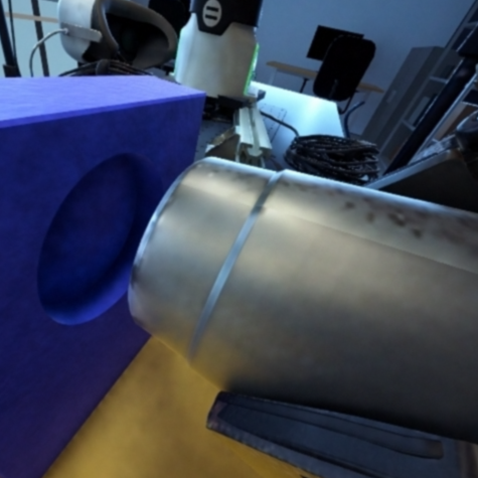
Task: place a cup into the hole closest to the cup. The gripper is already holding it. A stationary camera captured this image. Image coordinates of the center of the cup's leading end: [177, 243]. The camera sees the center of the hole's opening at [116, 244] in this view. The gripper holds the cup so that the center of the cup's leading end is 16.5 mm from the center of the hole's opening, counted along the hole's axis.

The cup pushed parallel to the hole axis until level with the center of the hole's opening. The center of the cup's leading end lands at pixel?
[130, 220]
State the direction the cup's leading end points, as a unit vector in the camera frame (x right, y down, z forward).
[-0.87, -0.43, 0.24]
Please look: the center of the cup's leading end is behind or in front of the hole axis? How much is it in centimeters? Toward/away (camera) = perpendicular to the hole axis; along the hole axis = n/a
behind, 0.1 cm
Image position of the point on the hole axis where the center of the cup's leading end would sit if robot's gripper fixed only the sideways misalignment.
[163, 269]
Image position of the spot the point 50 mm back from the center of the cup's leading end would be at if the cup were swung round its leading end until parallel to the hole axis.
[358, 330]
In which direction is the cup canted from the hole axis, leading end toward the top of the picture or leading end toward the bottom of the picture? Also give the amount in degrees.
0°
